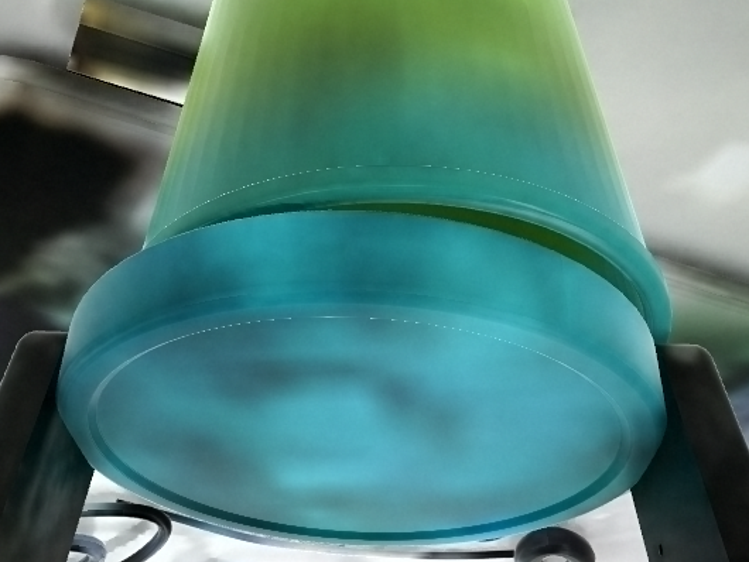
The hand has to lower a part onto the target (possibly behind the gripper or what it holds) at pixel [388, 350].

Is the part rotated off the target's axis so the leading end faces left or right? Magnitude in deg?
1° right
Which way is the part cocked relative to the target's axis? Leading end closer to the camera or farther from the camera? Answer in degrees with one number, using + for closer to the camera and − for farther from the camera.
0
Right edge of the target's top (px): x=667, y=355
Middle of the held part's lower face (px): x=355, y=377
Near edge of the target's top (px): x=394, y=186
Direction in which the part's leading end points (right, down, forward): [0.07, -0.80, 0.60]
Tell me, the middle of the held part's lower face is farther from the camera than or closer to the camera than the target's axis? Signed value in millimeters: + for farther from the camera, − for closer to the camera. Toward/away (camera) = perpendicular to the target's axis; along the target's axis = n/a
5
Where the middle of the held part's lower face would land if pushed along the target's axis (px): x=355, y=366
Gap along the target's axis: 1 mm
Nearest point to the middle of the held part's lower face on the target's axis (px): x=388, y=360
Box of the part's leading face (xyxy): [70, 208, 653, 483]
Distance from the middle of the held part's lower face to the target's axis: 6 mm
